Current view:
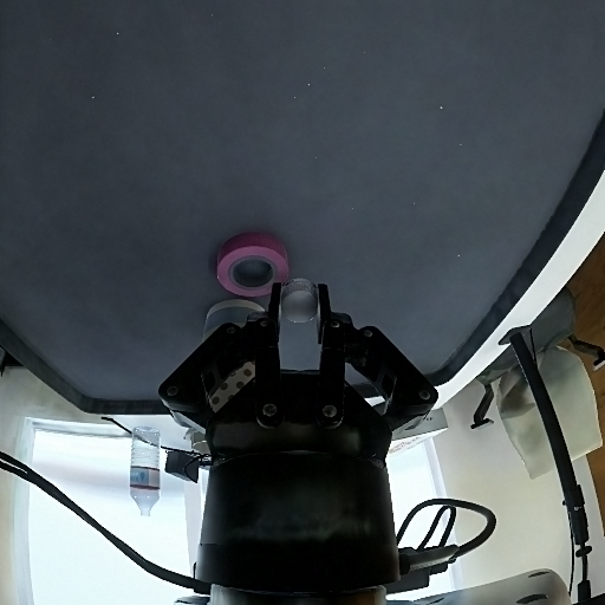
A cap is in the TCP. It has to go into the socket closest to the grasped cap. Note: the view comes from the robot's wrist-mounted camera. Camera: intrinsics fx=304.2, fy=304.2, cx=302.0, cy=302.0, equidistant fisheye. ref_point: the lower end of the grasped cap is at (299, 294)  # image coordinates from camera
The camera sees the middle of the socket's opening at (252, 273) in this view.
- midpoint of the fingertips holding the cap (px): (299, 294)
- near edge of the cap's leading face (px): (299, 277)
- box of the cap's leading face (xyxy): [280, 277, 319, 311]
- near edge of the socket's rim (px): (250, 259)
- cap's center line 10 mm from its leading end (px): (299, 302)
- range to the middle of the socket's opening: 21.9 cm
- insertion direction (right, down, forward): [-0.13, -0.79, 0.60]
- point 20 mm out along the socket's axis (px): (253, 295)
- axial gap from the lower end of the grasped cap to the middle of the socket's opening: 1.64 cm
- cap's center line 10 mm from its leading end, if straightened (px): (301, 306)
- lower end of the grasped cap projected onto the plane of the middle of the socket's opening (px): (296, 277)
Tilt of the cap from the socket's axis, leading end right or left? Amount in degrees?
6 degrees right
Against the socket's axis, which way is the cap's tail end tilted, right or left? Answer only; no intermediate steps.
left
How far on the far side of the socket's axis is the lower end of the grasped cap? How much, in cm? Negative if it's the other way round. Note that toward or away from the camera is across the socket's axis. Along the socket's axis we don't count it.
0.88
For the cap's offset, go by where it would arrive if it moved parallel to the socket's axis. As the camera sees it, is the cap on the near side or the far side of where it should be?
the far side
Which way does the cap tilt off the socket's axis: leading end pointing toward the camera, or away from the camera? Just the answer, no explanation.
away
